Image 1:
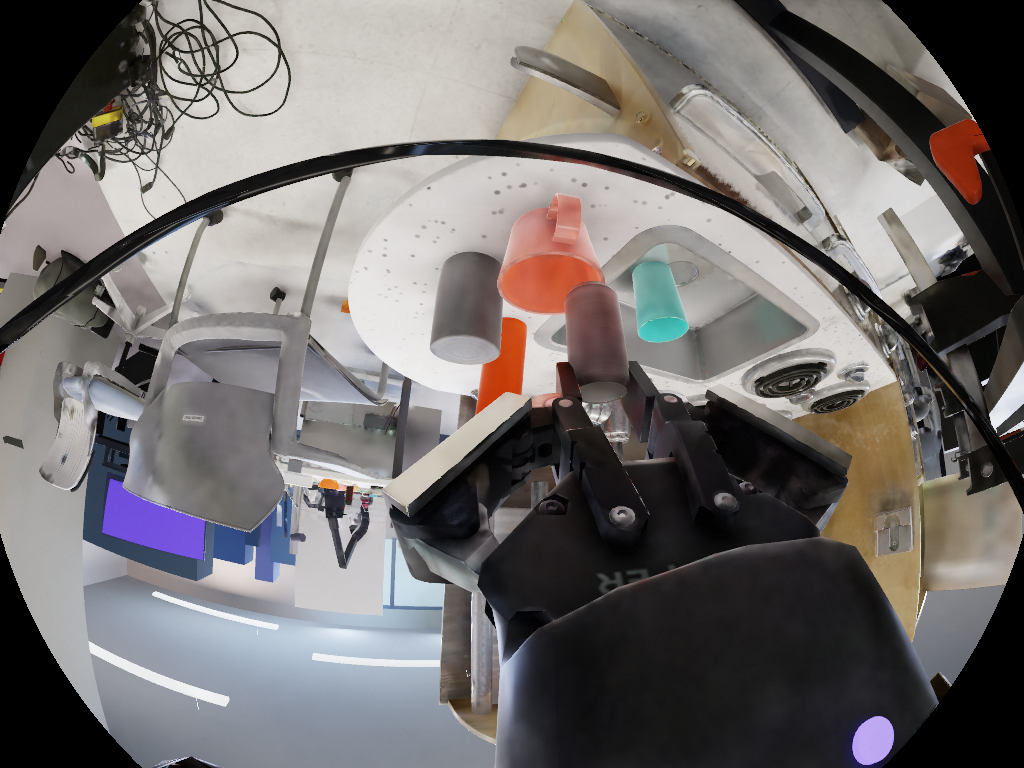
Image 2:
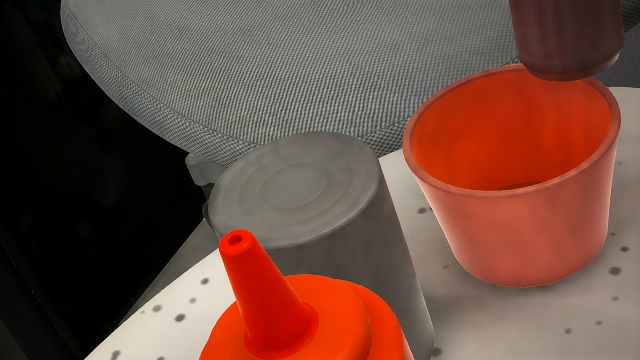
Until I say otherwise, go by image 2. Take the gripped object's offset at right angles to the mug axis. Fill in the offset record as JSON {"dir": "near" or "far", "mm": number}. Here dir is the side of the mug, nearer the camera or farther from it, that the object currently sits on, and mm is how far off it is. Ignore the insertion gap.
{"dir": "far", "mm": 8.9}
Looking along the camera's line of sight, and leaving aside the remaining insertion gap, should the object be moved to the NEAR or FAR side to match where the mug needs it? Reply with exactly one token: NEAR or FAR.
NEAR
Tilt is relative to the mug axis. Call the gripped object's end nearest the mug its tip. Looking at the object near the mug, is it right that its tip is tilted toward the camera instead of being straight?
Yes
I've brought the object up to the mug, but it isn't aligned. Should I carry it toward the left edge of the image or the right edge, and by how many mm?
The left edge, 19.2 mm
